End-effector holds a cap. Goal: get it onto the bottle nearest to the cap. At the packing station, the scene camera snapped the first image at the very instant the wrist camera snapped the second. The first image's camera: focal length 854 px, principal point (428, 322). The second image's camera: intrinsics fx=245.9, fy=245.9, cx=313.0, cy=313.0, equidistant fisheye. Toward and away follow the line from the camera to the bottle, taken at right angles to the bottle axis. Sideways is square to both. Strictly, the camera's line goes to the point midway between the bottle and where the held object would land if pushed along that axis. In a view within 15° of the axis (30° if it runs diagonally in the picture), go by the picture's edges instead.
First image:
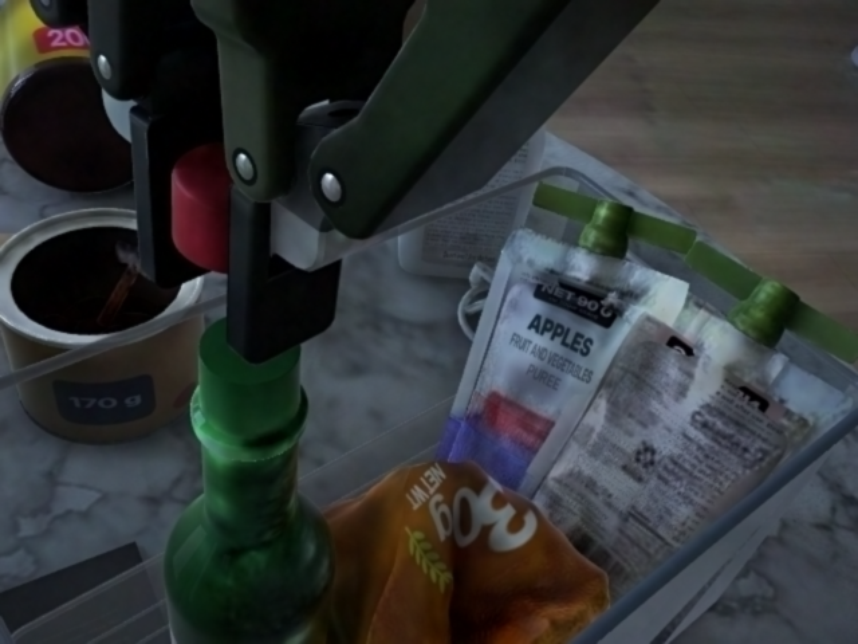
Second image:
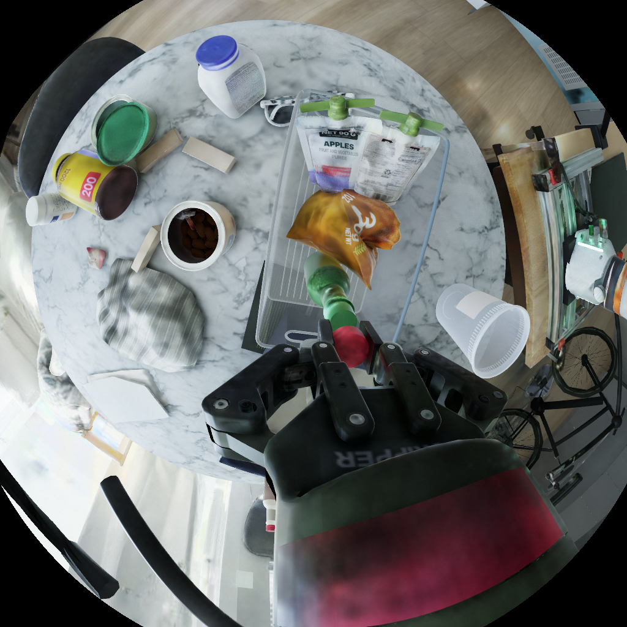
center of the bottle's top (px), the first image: (250, 346)
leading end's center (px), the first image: (238, 237)
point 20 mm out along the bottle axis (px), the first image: (250, 274)
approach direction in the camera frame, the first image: [-0.14, 0.72, 0.68]
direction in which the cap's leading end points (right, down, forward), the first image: [-0.19, 0.75, 0.63]
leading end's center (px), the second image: (346, 342)
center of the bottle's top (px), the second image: (343, 323)
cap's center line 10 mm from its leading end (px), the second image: (349, 349)
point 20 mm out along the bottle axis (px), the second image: (348, 336)
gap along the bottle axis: 27.4 mm
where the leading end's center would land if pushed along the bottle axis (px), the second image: (339, 323)
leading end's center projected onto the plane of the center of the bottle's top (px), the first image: (239, 339)
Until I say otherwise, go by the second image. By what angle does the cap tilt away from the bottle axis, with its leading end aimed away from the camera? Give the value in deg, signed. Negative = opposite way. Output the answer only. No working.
4.3
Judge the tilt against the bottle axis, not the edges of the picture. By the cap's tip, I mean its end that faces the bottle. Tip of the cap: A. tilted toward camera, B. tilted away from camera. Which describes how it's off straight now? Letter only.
B
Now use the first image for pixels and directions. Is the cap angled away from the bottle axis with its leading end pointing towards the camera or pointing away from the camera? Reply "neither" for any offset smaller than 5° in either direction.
neither
